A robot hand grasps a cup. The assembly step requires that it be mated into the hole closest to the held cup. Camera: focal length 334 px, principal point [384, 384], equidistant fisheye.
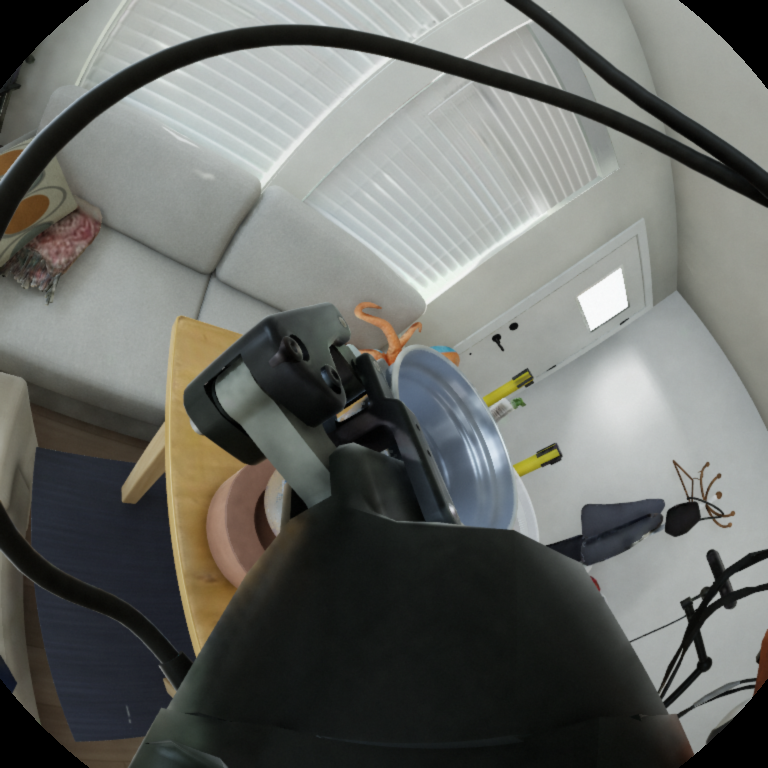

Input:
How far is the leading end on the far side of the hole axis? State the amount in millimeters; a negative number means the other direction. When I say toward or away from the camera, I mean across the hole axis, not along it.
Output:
-9.6

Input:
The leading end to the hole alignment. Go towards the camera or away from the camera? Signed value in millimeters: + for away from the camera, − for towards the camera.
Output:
+9.6

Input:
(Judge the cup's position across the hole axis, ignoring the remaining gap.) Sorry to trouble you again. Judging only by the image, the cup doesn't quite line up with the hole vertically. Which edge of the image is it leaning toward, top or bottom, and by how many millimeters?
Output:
Top, 7.6 mm

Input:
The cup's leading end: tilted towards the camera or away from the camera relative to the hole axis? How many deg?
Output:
Away, 1°

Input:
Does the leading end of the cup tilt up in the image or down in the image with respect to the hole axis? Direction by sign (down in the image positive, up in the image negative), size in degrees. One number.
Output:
-1

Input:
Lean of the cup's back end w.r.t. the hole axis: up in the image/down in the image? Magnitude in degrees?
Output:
Down, 1°

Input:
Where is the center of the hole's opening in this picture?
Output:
[297, 524]

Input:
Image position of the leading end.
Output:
[307, 509]

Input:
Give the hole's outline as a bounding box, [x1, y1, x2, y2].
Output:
[254, 479, 334, 571]

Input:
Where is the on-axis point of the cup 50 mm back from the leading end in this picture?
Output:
[357, 488]

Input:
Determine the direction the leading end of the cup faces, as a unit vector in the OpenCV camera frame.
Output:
[-0.72, 0.48, 0.51]

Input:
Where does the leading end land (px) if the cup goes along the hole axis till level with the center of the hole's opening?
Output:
[283, 519]
